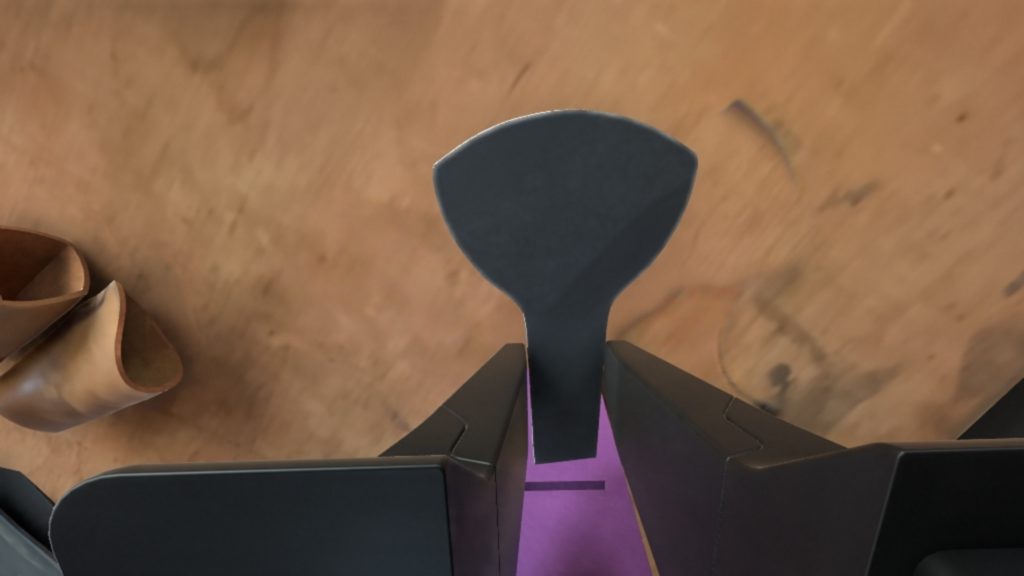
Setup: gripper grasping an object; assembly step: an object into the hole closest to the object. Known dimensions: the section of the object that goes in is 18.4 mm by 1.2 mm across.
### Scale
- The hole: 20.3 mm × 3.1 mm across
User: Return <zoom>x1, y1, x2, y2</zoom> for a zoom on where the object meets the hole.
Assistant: <zoom>270, 36, 810, 576</zoom>
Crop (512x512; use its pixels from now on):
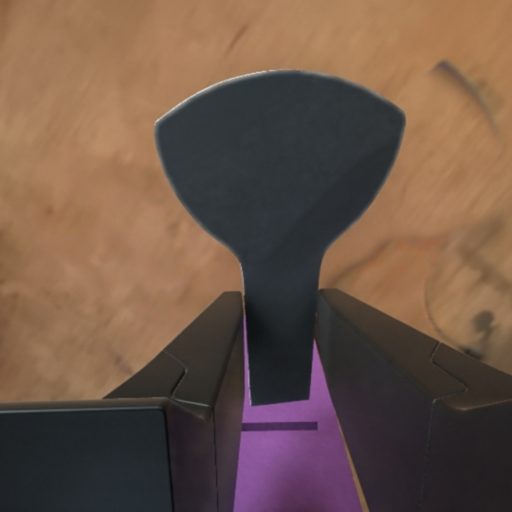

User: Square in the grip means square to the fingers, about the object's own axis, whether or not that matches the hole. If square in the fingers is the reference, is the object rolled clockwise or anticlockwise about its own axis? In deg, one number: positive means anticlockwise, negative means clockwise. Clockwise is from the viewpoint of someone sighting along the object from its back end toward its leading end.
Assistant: 7

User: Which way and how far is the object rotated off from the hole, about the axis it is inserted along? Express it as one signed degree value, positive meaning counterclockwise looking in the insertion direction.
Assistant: +8°

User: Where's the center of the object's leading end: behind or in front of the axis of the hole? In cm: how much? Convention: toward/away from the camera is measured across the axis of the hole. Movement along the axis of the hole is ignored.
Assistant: In front, 0.63 cm

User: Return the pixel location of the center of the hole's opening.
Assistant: [278, 426]

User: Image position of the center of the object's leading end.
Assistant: [279, 401]

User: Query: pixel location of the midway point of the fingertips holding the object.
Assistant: [273, 313]

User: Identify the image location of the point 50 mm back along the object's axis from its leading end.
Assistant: [282, 192]

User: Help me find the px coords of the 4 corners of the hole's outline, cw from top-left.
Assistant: [237, 422], [317, 421], [319, 430], [237, 431]

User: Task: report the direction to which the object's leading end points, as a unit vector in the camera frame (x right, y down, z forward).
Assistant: [0.03, 0.94, 0.34]

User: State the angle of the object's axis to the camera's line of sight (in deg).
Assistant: 52°

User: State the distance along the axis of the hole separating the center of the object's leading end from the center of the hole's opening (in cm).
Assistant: 1.23 cm

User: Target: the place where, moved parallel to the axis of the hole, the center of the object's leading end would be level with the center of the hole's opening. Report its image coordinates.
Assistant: [279, 444]

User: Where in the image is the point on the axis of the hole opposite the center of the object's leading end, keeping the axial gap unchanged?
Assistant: [278, 385]
